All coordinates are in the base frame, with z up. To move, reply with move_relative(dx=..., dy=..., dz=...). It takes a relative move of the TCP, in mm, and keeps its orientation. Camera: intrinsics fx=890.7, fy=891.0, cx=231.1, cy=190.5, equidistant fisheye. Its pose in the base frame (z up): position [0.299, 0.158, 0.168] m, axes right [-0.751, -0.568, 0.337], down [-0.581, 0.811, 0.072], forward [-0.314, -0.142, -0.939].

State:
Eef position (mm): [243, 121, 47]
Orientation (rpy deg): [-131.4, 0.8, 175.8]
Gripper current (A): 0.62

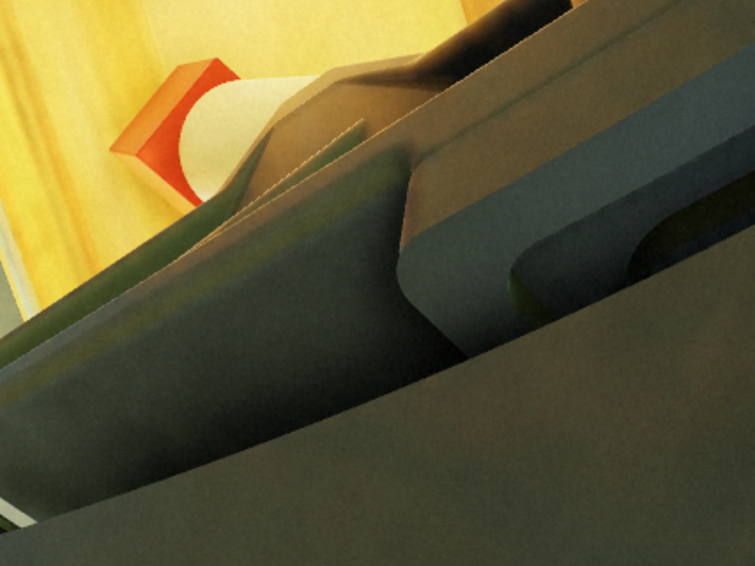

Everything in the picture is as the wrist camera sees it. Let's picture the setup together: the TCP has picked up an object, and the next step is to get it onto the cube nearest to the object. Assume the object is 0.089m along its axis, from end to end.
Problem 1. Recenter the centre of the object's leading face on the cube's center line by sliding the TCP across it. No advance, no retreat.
move_relative(dx=2, dy=2, dz=0)
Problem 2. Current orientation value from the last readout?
[-131.4, 0.8, 175.8]
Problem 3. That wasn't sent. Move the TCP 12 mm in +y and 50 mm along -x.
move_relative(dx=-50, dy=12, dz=0)
